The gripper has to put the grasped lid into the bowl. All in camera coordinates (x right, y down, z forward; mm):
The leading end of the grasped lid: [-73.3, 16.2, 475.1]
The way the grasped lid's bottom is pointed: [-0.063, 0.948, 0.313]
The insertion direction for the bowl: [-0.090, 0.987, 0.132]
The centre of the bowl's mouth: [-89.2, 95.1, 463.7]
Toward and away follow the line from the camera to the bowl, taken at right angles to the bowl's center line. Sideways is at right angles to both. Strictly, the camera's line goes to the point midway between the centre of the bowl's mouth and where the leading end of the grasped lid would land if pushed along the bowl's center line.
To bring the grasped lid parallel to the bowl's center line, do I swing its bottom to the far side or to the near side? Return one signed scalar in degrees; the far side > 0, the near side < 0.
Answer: -10
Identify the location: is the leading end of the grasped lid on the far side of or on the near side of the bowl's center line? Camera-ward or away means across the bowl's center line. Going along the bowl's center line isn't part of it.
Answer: Far side
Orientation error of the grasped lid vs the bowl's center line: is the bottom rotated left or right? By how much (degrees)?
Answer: Right, 3°
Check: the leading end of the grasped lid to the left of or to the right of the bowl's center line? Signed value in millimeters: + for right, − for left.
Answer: 12
